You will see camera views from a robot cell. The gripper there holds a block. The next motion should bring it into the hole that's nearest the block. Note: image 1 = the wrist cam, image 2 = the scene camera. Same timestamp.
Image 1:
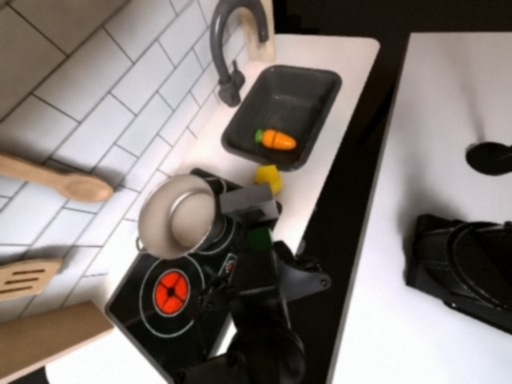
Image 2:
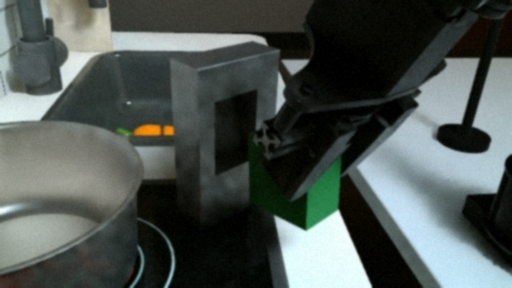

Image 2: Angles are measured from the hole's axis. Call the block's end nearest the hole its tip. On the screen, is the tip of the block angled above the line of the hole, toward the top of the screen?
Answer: No
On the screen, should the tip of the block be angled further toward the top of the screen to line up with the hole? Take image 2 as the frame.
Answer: Yes
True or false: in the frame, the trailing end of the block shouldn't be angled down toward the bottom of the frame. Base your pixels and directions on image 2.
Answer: False
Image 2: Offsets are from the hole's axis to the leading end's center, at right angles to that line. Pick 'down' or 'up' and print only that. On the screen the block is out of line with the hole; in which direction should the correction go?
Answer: up
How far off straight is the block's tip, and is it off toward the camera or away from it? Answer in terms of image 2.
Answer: 2.2°, away from the camera
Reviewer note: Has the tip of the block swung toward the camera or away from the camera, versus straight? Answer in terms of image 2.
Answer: The tip has swung 2.2° away from the camera.
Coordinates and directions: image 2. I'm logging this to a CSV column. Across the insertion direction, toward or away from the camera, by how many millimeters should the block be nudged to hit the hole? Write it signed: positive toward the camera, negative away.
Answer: 9
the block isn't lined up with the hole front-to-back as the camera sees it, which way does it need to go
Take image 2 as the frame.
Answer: forward, toward the camera
